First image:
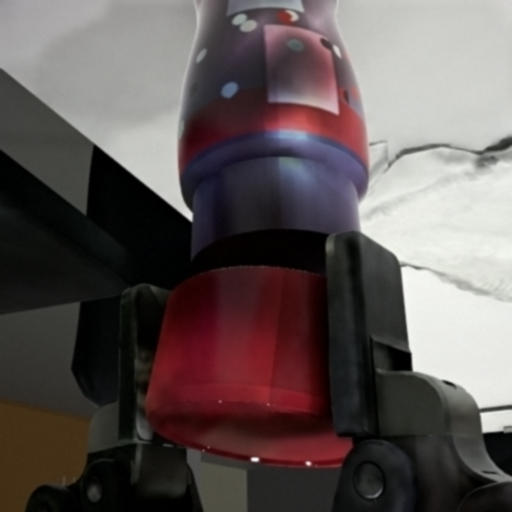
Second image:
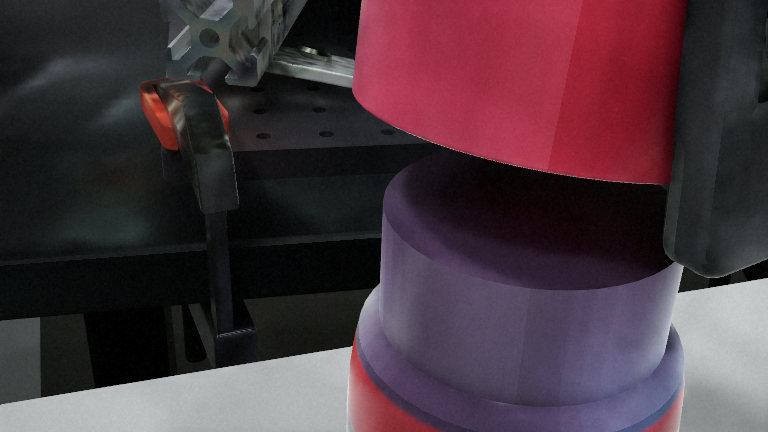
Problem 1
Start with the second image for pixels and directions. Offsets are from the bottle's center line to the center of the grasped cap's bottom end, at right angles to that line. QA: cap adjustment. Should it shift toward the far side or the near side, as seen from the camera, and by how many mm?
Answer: Near side, 1.1 mm
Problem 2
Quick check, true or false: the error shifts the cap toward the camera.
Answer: False
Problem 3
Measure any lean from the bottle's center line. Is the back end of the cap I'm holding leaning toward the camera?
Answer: No.
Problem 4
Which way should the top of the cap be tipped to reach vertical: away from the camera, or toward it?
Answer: toward
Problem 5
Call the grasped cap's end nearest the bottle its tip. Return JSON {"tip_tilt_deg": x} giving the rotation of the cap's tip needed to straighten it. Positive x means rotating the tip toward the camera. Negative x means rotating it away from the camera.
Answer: {"tip_tilt_deg": -9.1}
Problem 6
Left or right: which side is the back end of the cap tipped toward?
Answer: Right
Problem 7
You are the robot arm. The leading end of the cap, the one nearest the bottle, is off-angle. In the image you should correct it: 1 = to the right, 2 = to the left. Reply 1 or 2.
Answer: 1
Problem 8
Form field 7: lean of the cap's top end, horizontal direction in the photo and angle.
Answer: Right, 3.9°
